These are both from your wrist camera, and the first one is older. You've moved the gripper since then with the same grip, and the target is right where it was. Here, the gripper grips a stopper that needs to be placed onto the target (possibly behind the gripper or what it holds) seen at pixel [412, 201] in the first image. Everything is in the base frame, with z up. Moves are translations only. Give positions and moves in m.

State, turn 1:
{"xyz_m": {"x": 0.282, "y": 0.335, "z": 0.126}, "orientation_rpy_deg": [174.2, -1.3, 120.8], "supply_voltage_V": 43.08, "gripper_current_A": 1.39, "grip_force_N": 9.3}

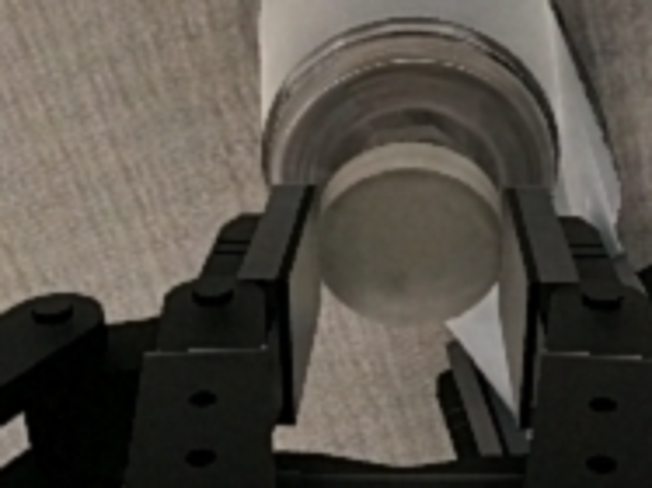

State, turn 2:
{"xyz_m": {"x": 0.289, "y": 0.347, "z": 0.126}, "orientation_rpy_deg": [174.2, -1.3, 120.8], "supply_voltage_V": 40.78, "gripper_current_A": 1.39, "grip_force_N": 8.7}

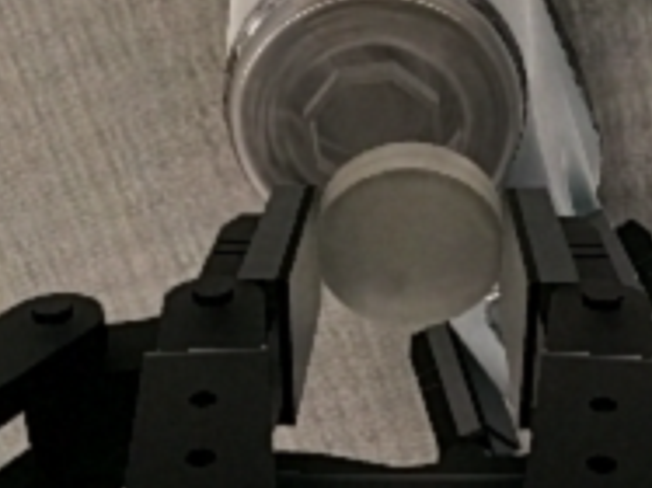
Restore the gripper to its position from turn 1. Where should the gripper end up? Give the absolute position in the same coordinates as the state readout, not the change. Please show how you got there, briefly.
Now at {"x": 0.289, "y": 0.347, "z": 0.126}
Move by {"x": -0.007, "y": -0.012, "z": 0.000}
x: 0.289 - 0.007 = 0.282
y: 0.347 - 0.012 = 0.335
z: 0.126 + 0.000 = 0.126
Answer: {"x": 0.282, "y": 0.335, "z": 0.126}
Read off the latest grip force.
8.7 N
